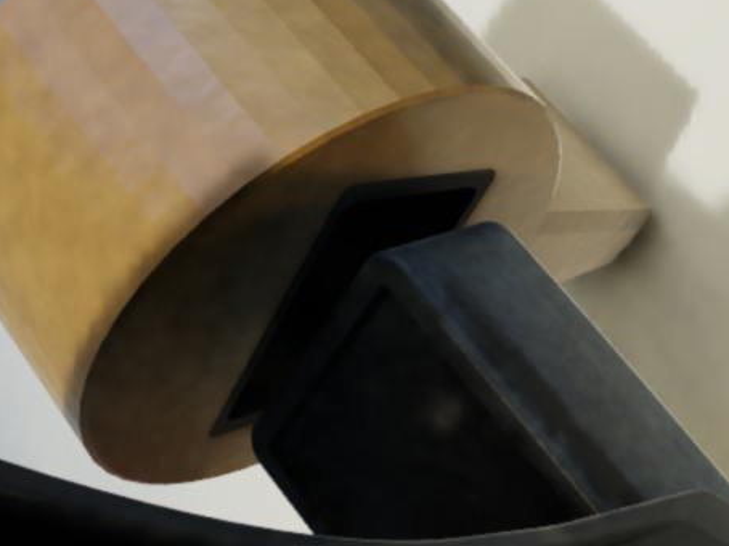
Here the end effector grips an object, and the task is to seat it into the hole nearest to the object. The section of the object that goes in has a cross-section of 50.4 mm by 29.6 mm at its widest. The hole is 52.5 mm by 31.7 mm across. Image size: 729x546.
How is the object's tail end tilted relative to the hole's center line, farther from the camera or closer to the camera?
Farther

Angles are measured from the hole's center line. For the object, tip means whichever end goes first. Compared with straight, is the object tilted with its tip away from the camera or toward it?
It's tilted with its tip toward the camera.

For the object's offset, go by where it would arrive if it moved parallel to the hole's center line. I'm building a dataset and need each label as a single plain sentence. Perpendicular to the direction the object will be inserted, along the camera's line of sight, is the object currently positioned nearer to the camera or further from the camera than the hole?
It is positioned nearer to the camera.

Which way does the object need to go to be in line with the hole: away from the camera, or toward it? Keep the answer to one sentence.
It needs to go away from the camera.

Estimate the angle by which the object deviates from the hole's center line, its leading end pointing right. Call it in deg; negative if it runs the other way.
-1
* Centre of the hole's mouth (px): (351, 305)
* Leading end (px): (365, 323)
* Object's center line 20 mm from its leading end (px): (441, 415)
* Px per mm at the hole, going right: 5.8
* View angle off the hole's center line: 65°
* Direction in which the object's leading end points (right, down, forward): [-0.65, -0.74, 0.19]
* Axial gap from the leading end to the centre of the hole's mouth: 7.9 mm
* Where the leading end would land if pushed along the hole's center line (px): (338, 289)
